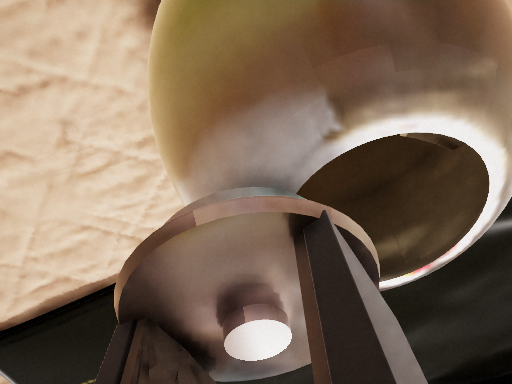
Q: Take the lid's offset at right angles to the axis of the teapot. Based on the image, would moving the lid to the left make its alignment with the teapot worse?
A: Yes
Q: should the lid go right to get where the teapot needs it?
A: yes
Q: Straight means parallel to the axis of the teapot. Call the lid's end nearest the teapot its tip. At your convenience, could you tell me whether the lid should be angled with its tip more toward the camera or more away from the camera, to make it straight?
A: Toward
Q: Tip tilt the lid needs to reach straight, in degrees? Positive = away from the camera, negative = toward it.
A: -3°
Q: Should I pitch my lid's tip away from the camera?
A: No.
